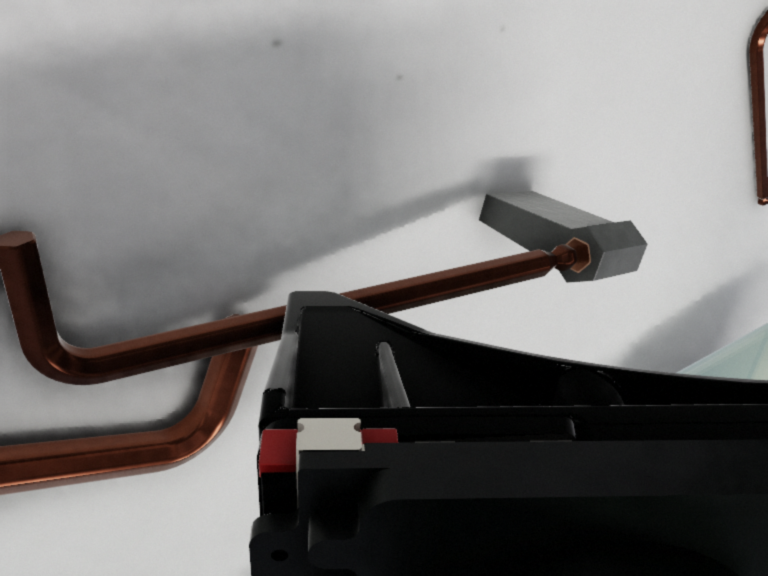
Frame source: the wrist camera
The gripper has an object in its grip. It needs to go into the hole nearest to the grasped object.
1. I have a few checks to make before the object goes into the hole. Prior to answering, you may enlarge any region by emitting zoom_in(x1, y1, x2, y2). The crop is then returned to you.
zoom_in(510, 210, 610, 310)
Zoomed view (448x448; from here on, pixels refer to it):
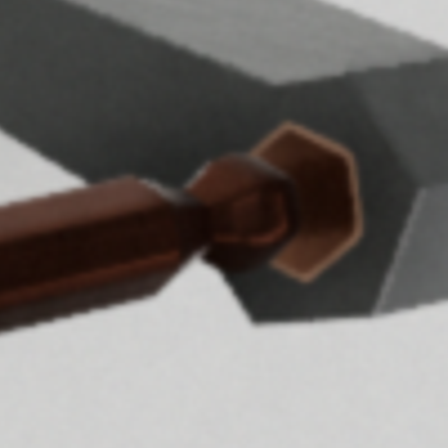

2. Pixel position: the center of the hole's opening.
x=296, y=202

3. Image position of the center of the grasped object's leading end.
x=281, y=204

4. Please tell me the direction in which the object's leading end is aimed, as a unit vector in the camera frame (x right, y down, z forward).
[0.89, -0.19, 0.42]

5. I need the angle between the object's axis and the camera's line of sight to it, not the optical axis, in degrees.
50

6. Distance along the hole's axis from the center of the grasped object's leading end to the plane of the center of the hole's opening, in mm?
1.6 mm

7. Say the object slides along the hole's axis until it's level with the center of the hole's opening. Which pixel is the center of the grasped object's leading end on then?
x=294, y=202

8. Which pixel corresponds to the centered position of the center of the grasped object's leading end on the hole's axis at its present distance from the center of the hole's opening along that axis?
x=283, y=204

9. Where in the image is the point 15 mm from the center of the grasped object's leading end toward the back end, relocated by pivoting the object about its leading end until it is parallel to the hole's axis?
x=160, y=226

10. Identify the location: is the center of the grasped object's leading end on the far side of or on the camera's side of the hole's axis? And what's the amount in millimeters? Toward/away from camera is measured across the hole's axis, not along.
0.2 mm to the far side

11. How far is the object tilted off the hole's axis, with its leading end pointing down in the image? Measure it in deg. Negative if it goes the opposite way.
-2

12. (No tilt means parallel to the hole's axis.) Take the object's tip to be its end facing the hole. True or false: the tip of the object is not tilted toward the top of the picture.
False

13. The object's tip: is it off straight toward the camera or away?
Toward, by 17°.

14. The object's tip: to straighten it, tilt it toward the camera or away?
Away, by 17°.
